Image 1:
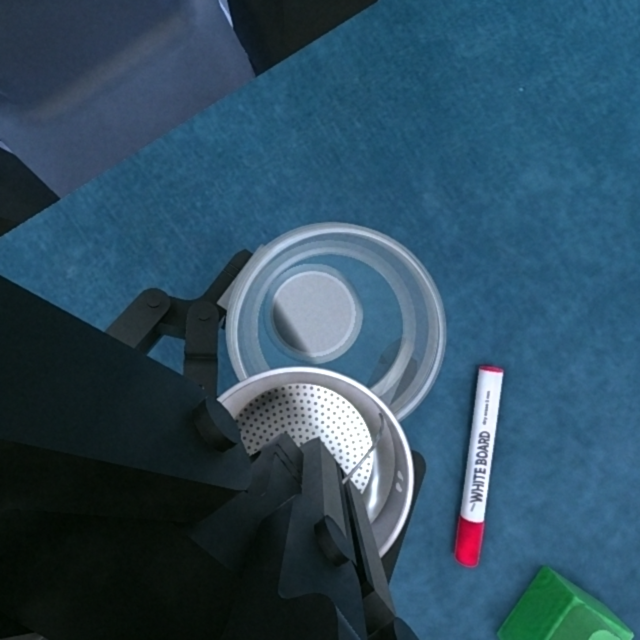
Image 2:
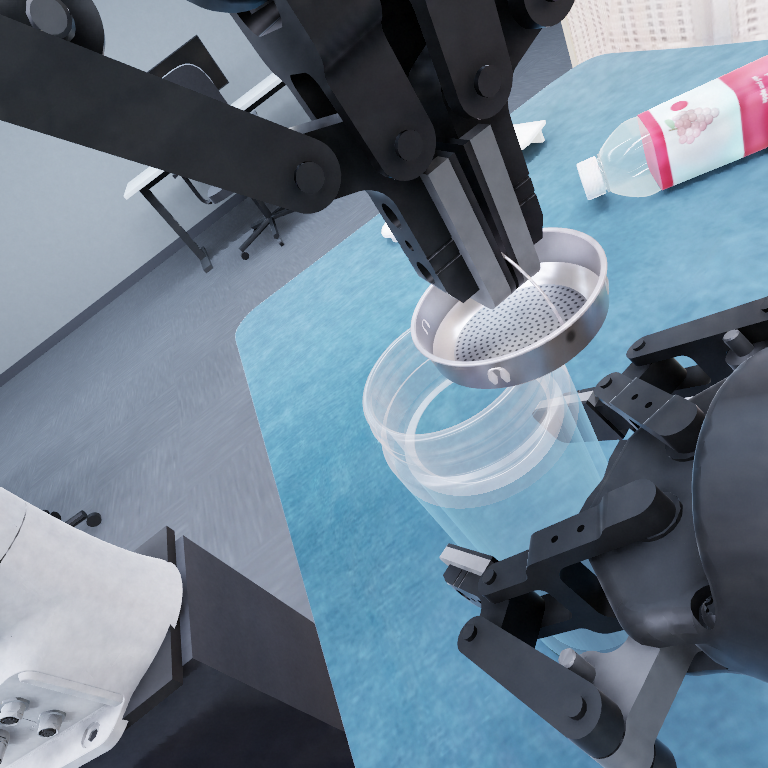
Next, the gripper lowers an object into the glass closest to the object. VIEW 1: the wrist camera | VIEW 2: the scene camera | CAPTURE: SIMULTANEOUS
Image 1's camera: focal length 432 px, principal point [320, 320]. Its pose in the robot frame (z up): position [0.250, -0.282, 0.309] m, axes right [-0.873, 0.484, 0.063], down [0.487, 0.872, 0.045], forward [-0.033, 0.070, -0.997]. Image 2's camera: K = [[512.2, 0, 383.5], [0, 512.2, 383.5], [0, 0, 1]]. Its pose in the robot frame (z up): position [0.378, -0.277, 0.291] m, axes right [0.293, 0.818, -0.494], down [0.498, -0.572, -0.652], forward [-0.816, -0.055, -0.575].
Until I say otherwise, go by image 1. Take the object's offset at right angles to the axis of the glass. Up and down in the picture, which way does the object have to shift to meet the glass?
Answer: Up

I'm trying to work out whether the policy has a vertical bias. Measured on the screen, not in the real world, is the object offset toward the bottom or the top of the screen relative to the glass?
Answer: Bottom

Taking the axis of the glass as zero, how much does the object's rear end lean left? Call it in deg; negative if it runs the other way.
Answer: 0.4

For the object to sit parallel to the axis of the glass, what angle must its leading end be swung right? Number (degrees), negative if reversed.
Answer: -0.4

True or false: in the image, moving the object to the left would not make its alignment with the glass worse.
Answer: False

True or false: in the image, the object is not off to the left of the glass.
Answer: False
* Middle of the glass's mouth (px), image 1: [339, 334]
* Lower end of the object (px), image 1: [298, 457]
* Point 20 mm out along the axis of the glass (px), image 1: [348, 341]
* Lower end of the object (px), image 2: [518, 331]
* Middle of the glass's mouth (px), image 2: [441, 364]
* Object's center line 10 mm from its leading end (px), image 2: [506, 304]
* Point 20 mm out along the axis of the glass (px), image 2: [413, 320]
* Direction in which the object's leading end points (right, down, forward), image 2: [0.48, 0.65, 0.59]
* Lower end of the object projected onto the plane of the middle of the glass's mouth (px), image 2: [534, 364]
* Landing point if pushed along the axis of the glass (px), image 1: [297, 440]

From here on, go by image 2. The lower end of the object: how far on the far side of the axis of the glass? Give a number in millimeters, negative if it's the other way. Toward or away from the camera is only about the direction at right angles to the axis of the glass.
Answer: -21.1

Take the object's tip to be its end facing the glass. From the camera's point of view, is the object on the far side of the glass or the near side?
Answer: The near side
